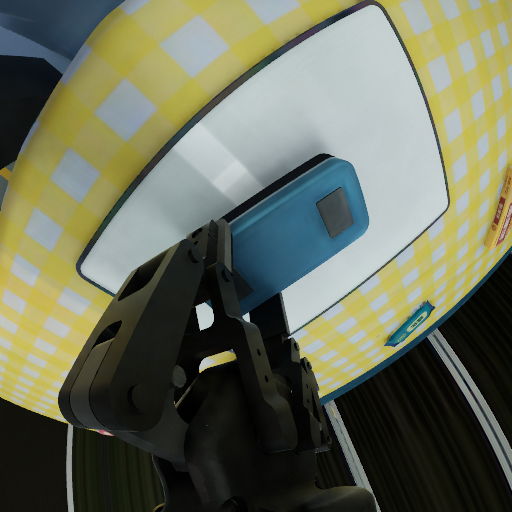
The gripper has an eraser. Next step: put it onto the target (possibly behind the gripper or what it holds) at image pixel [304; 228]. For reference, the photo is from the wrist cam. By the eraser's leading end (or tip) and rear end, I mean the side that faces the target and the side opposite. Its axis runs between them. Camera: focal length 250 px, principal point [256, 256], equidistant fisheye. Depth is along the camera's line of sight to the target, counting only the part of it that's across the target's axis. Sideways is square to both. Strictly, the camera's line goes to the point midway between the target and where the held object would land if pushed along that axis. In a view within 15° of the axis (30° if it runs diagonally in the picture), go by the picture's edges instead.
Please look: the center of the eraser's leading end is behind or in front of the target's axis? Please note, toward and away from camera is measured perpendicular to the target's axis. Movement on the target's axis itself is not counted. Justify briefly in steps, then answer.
Leading end at [271, 230], target at [304, 228]
Gap along the axis ≈ 24.5 mm
Pushed straight on, it lands at [262, 212]
Its miss has a component of 36.9 px toward the viewer
Scale that way ≈ 1.1 px/mm
Offset = 36.9 / 1.1 = 33.5 mm
Answer: in front
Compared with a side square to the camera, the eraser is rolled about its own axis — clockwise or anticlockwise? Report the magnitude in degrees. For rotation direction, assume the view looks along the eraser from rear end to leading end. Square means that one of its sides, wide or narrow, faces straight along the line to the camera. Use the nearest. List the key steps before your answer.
Across its leading end, its midline runs from [200, 279] to [342, 183]
Square to the camera, that would run from [204, 282] to [340, 178]
So it's rolled about 4° clockwise
Answer: clockwise, 4°
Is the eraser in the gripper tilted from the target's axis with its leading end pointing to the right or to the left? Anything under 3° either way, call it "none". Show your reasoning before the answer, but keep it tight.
Leading end at [271, 230]
20 mm back along its center line: [284, 246]
If it were straight, that would be at [282, 248]
The difference has a component of 3.1 px to the right
At about 1.77 px/mm, that's 3.1 / 1.77 = 1.8 mm
Its rear end leans asin(1.8 / 20) = 5° that way, so its leading end points to the left
Answer: left
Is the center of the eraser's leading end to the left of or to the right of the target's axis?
left
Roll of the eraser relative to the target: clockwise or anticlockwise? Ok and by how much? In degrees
clockwise, 11°
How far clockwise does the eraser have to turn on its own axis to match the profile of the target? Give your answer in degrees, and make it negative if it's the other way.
-11
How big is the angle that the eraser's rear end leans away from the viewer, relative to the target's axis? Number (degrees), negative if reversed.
-1
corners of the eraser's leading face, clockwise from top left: [172, 252], [328, 147], [353, 214], [223, 301]
